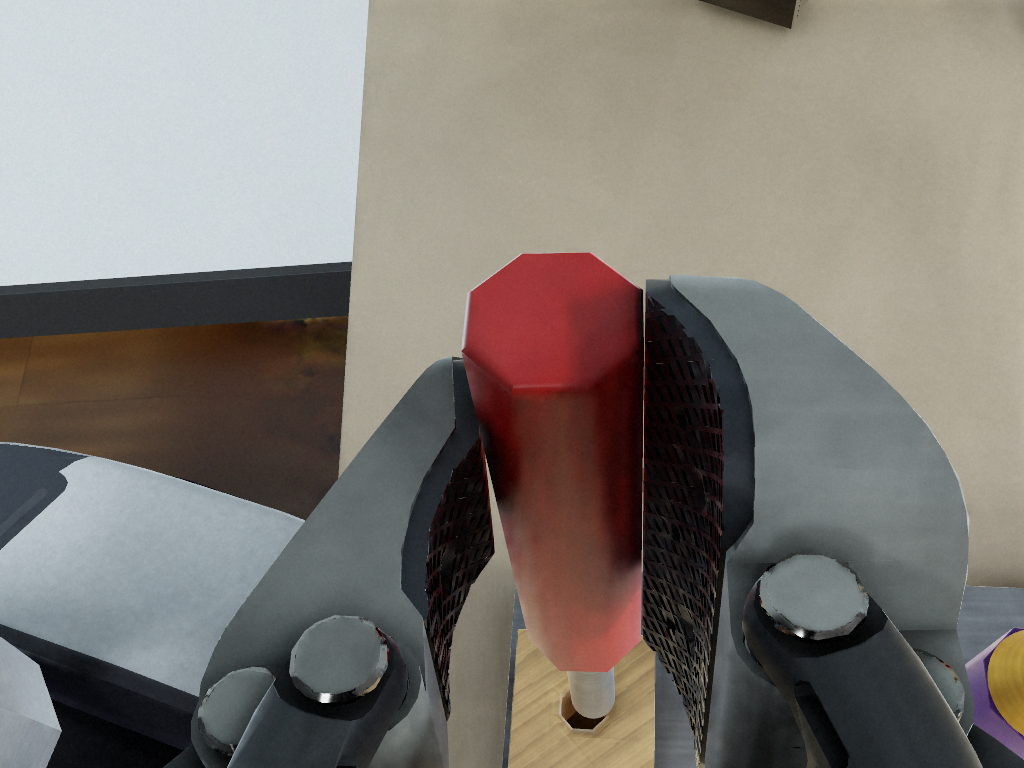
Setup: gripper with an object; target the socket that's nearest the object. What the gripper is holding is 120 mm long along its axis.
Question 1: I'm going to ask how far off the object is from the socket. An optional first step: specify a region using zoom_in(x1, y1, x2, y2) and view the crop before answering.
zoom_in(470, 588, 650, 768)
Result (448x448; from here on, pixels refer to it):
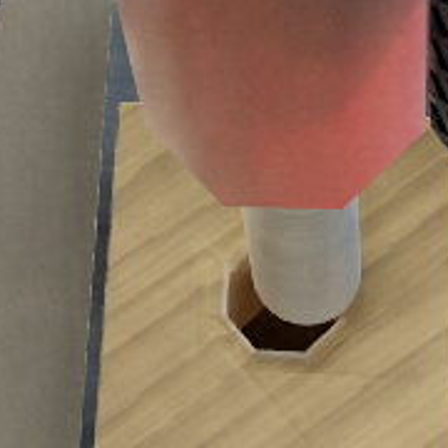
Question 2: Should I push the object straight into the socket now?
Not yet. Swing the object's back end 7 degrees toward the bottom of the picture, pivoting on its leading end. Shift the object 2.4 mm left and 2.4 mm toward the top of the picture. Then slide it straight in.
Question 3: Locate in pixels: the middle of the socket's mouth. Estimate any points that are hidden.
[281, 285]
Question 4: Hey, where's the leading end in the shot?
[306, 272]
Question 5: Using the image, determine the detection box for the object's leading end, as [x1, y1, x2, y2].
[252, 219, 361, 327]
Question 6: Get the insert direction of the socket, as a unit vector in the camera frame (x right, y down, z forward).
[0.09, 0.47, 0.88]
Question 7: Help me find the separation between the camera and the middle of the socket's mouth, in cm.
22.8 cm
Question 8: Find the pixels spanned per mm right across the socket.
11.8
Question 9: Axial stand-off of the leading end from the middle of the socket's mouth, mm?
Hard to tell when looking along the axis: roughly 2 to 26 mm. A side view would help.
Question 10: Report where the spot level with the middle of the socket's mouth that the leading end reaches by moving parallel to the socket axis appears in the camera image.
[311, 314]
